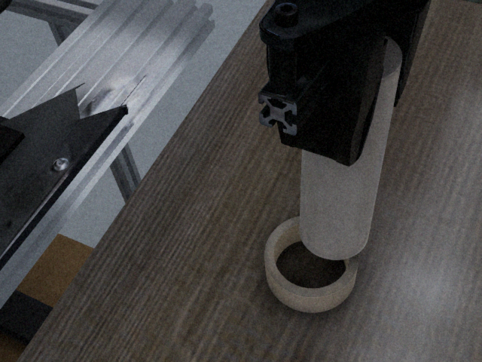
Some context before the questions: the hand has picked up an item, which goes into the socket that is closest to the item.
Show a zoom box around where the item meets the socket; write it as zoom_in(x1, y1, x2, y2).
zoom_in(240, 130, 420, 310)
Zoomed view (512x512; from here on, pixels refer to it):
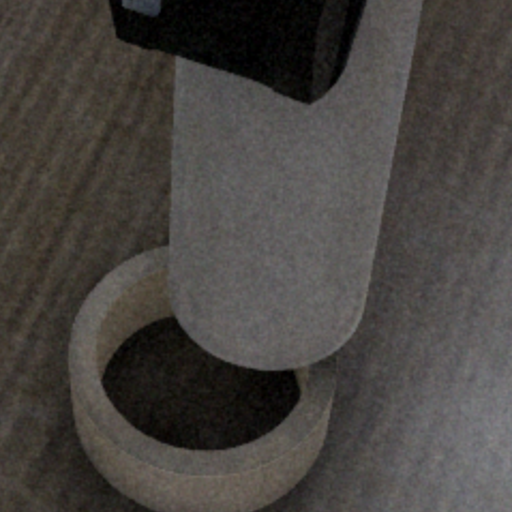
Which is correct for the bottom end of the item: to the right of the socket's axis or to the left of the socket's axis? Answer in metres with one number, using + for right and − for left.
+0.009
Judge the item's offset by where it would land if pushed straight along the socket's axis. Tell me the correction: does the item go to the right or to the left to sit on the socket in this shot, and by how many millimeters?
To the left, 9 millimeters
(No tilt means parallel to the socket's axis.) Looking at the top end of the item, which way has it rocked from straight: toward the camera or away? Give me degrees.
Away from the camera, 5°
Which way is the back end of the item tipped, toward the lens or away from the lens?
Away from the lens
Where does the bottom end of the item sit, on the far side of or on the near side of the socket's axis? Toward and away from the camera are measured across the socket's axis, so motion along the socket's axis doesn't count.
Far side
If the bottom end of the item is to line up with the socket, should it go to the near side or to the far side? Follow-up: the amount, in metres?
0.008 m to the near side
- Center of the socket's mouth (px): (202, 352)
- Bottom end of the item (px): (265, 290)
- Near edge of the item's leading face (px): (260, 371)
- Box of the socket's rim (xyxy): [96, 263, 309, 450]
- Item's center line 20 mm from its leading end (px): (274, 206)
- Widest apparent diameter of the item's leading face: 197 px
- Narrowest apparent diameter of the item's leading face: 155 px
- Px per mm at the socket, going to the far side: 5.7
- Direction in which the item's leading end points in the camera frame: [0.06, 0.67, 0.74]
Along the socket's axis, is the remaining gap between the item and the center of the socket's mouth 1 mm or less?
No
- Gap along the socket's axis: 0.007 m
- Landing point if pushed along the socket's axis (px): (262, 315)
